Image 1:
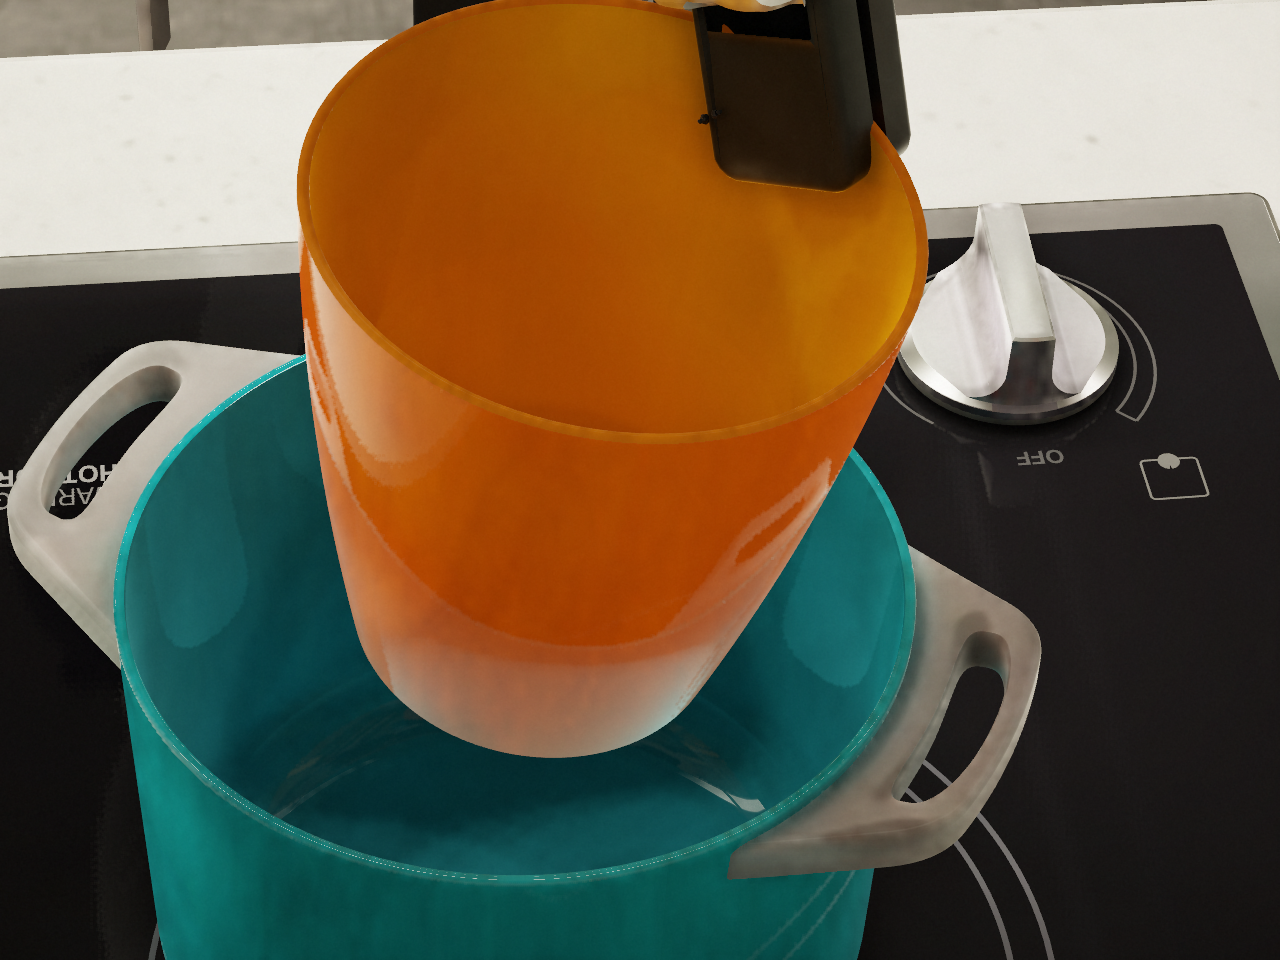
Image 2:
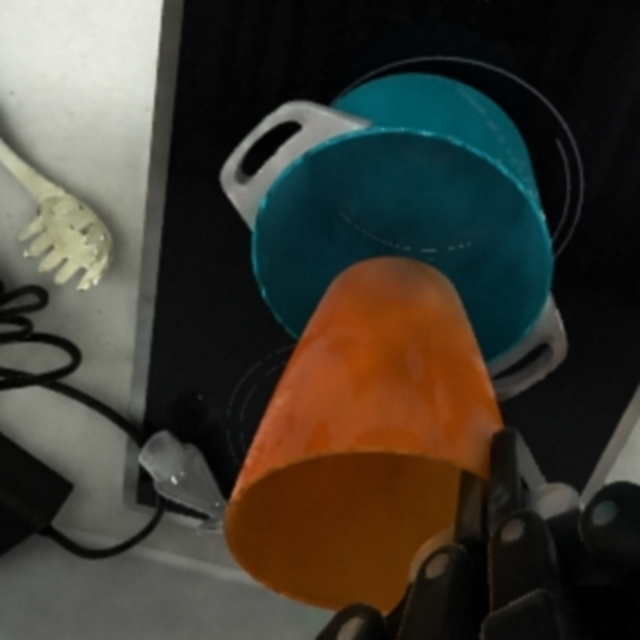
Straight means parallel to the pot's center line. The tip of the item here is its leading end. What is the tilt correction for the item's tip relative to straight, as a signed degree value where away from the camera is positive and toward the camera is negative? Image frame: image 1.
-4.7°
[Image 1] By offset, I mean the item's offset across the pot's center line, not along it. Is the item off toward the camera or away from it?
toward
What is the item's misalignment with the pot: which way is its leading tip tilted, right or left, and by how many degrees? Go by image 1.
Left, 6.4 degrees
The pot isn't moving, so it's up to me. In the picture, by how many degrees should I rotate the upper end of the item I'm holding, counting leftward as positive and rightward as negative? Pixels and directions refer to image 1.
6.4°
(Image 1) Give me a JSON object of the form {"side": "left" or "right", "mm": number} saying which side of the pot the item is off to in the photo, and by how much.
{"side": "right", "mm": 2.9}
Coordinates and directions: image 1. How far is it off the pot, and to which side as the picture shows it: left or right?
2.9 mm to the right
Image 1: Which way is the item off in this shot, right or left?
It's off to the right.
